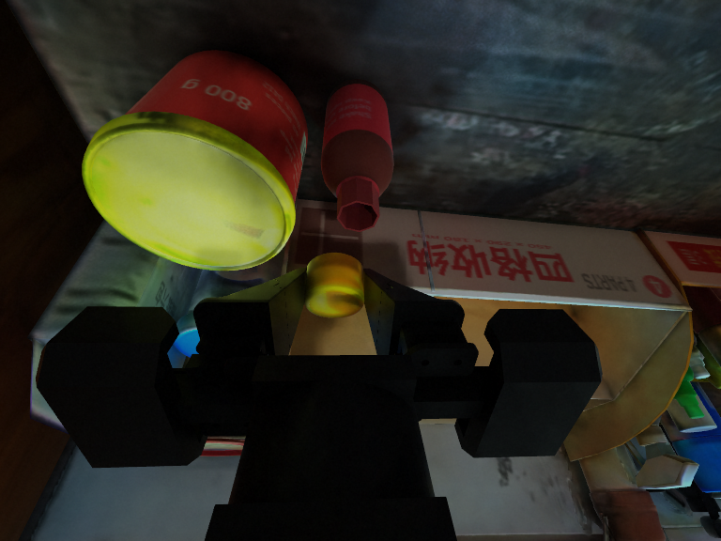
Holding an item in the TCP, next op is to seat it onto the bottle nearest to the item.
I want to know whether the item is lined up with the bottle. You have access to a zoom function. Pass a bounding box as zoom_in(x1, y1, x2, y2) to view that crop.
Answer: zoom_in(240, 180, 410, 350)
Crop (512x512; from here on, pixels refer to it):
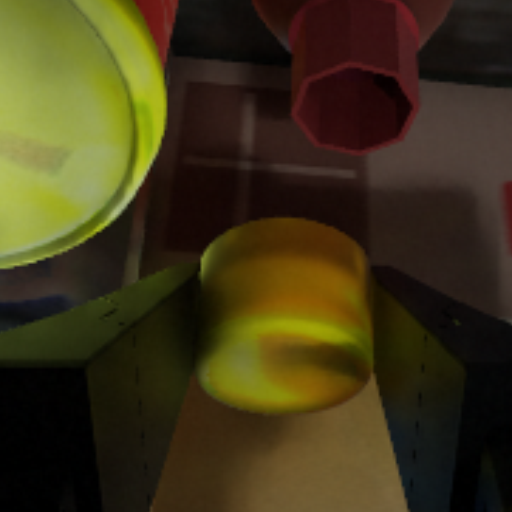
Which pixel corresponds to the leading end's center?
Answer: [286, 264]
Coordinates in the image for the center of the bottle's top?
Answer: [355, 111]
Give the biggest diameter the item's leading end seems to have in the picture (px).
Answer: 162
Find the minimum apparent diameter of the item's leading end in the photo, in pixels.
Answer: 98
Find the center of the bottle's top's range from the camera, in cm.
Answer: 21.8 cm
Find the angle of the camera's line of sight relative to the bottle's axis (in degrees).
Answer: 44
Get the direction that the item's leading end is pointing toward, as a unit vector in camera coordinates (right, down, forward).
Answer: [-0.02, -0.80, 0.60]
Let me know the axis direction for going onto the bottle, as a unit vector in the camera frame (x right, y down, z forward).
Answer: [-0.01, -0.80, 0.60]
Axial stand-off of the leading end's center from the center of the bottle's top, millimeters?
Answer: 37.8 mm
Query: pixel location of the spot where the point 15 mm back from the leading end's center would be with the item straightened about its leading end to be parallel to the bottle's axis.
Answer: [283, 326]
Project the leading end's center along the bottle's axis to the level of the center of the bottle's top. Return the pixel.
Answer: [291, 131]
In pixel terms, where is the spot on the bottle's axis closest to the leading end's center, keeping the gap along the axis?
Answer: [356, 244]
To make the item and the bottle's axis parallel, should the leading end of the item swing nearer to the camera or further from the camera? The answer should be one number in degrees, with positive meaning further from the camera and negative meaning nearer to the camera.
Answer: 0
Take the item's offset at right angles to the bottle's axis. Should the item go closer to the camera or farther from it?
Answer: Closer
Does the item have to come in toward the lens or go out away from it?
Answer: in
